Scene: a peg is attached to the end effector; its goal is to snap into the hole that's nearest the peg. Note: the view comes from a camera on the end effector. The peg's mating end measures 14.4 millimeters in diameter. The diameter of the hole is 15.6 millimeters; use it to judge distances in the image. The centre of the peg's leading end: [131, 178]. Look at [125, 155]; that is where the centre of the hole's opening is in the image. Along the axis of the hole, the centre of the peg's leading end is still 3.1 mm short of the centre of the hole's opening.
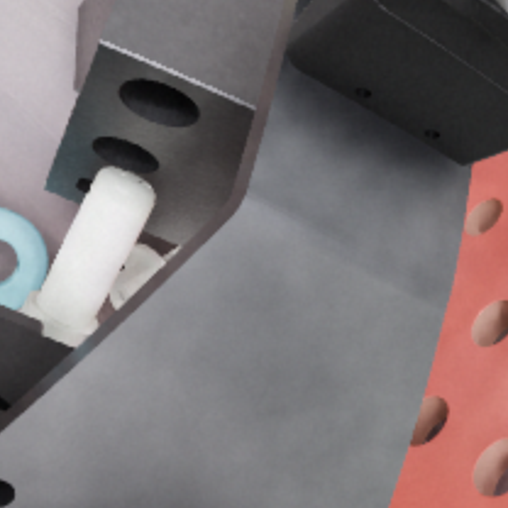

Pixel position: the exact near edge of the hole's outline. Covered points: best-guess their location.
[130, 141]
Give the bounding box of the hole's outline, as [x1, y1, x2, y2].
[91, 136, 159, 173]
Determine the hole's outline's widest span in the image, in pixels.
71
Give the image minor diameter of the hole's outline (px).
28
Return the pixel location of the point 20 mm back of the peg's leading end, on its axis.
[92, 254]
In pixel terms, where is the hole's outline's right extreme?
[158, 168]
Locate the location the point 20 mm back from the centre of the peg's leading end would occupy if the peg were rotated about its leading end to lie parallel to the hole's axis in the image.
[100, 259]
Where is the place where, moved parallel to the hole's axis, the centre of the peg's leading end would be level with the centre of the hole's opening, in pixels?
[135, 165]
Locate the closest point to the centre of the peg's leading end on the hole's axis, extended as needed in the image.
[120, 167]
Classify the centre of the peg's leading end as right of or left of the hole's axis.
right
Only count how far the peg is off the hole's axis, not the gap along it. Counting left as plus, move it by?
3.0 mm
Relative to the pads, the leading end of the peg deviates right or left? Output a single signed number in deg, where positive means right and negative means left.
-1
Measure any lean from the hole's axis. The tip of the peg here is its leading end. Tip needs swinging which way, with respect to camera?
Away from the camera.
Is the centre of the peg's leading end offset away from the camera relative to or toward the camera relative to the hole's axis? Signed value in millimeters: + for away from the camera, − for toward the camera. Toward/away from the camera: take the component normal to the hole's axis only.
3.4
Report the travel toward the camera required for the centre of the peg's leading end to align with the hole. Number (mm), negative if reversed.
3.4
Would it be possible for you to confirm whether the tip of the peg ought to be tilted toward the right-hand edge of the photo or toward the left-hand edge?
It ought to be tilted toward the left-hand edge.
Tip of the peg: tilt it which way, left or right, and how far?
5° to the left
